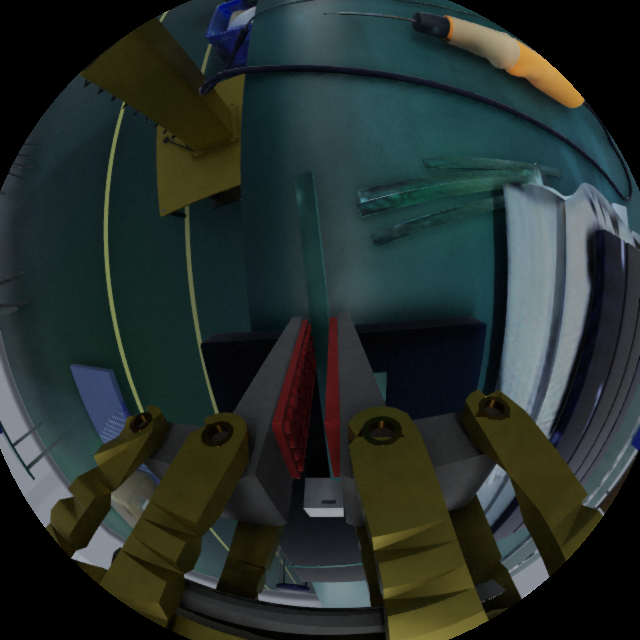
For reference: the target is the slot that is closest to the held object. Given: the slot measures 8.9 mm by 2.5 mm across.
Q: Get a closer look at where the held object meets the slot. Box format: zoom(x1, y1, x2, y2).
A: zoom(290, 440, 390, 540)
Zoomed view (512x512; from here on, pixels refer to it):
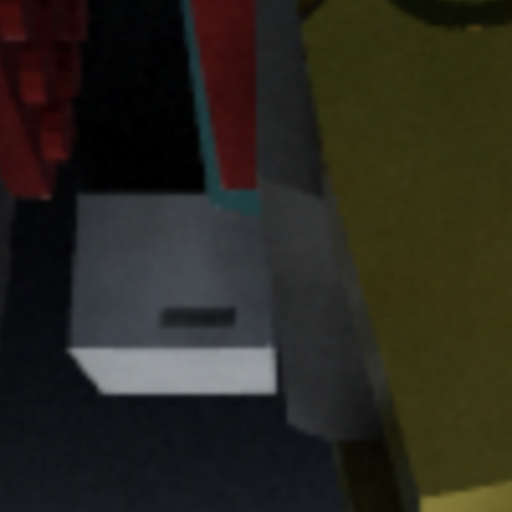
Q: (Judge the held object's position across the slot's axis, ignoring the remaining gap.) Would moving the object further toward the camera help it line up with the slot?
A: Yes
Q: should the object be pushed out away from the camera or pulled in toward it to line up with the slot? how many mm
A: pulled in toward the camera, 8 mm
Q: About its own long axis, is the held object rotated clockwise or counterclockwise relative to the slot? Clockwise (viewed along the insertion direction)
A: clockwise
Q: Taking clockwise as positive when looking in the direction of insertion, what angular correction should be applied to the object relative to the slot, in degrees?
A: -19°
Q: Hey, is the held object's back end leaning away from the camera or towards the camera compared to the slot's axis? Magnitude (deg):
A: Can't tell exactly from this view: somewhere between 18° towards and 62° away. I'd look again from closer, or from another side.
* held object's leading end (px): (245, 208)
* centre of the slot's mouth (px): (197, 317)
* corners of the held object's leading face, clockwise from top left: (214, 196), (282, 209), (277, 219), (209, 206)
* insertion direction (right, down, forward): [0.09, 0.84, 0.53]
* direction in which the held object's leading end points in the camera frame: [0.11, 0.97, 0.20]
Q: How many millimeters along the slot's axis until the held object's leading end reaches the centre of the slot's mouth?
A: Hard to tell from nearly end-on: about 14 to 32 mm. A side view would settle it.
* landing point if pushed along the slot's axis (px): (250, 253)
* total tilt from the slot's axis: 21°
